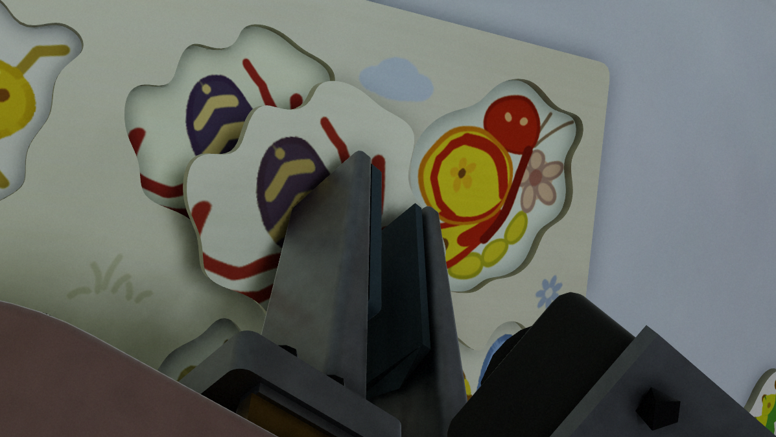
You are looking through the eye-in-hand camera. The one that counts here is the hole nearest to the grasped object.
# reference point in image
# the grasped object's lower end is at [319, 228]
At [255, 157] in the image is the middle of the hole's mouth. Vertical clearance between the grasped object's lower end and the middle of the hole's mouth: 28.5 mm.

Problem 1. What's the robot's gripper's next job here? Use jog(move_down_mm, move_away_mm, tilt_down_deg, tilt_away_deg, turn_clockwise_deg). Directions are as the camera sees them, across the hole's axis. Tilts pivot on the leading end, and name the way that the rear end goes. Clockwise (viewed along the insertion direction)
jog(-15.7, -7.7, -2, 0, 0)
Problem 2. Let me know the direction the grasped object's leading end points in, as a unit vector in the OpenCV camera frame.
[-0.47, -0.11, 0.87]
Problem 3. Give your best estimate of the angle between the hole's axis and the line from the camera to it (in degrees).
18°
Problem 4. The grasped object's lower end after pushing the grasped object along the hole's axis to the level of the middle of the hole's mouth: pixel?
[278, 220]
